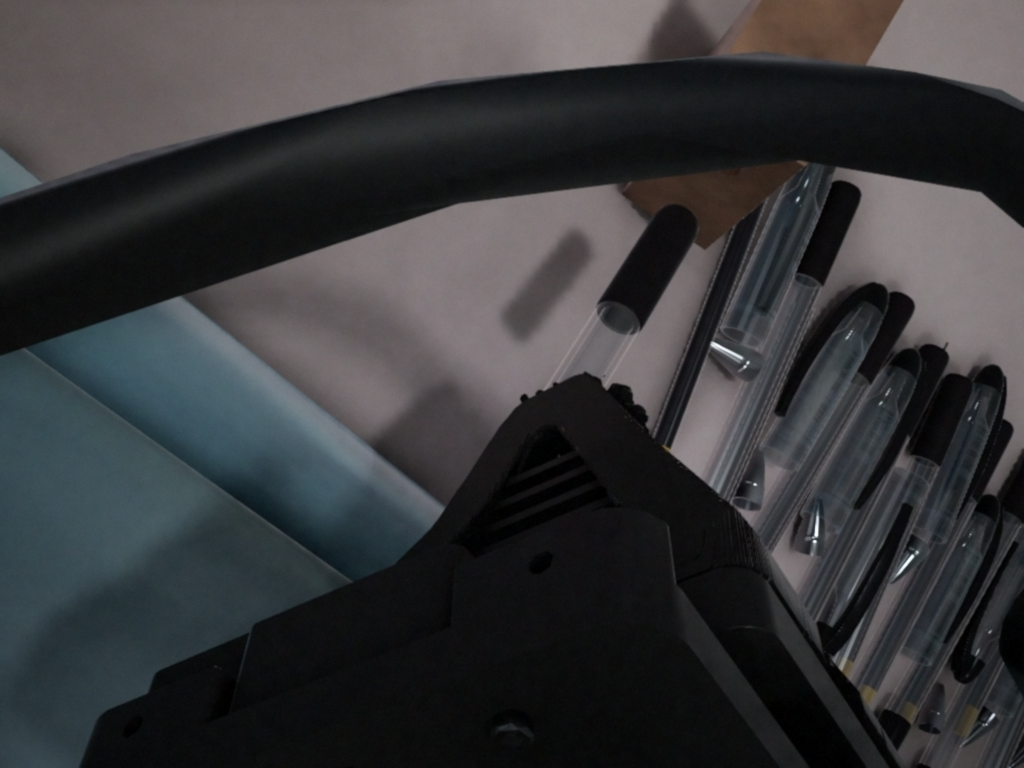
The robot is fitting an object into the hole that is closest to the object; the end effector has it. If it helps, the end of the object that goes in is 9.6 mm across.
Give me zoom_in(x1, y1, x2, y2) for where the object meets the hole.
zoom_in(490, 80, 810, 400)
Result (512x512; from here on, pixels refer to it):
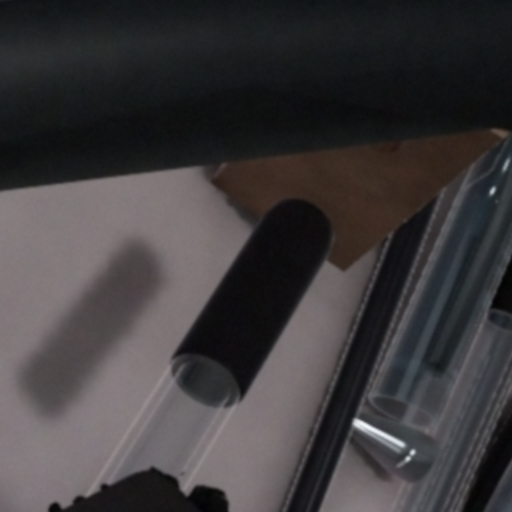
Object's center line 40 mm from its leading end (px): (162, 450)
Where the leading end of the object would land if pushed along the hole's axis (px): (364, 123)
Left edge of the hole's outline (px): (330, 105)
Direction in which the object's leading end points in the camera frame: [0.47, -0.72, 0.51]
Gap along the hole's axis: 15.9 mm
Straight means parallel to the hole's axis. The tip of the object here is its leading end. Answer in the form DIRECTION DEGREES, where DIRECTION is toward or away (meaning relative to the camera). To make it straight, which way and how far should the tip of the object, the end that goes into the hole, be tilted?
toward 16
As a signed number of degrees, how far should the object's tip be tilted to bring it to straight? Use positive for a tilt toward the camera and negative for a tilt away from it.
+16°
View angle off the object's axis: 48°
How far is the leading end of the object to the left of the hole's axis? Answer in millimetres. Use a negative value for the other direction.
0.3
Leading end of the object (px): (303, 222)
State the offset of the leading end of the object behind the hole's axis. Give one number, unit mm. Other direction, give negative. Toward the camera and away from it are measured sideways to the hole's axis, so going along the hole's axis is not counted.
-0.4
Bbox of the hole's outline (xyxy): [329, 99, 402, 152]
